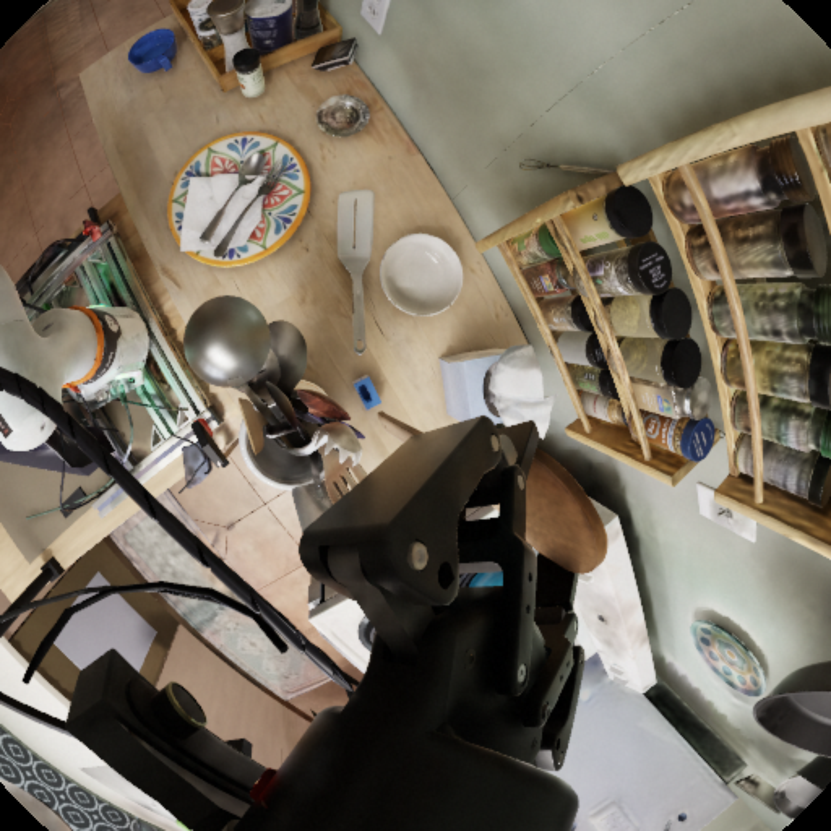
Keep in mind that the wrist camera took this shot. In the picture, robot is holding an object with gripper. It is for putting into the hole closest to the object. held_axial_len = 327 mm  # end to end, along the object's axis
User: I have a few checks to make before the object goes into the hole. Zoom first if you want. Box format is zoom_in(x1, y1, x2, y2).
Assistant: zoom_in(300, 310, 470, 480)
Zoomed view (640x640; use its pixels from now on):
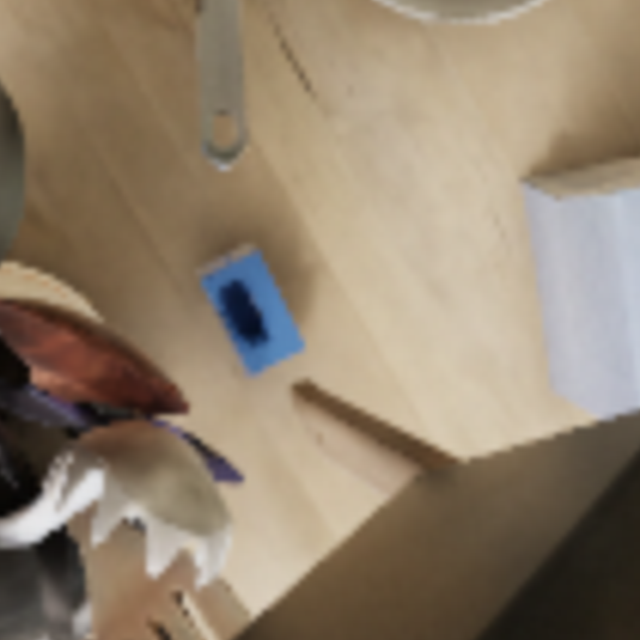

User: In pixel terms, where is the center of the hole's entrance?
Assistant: (245, 314)

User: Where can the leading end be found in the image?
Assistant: (312, 417)

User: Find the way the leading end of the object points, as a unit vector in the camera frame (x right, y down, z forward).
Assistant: [-0.32, -0.12, 0.94]

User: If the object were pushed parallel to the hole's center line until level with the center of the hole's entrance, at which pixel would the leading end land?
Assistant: (243, 310)

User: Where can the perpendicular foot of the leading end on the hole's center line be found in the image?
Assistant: (315, 423)

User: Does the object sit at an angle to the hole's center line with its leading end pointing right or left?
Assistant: Left

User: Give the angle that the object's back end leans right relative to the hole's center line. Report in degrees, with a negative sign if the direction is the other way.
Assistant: 6

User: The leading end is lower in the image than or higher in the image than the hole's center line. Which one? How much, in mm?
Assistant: Hard to tell from this view: probably between 11.0 mm higher and 1.0 mm lower. I'd look again from closer, or from another side.
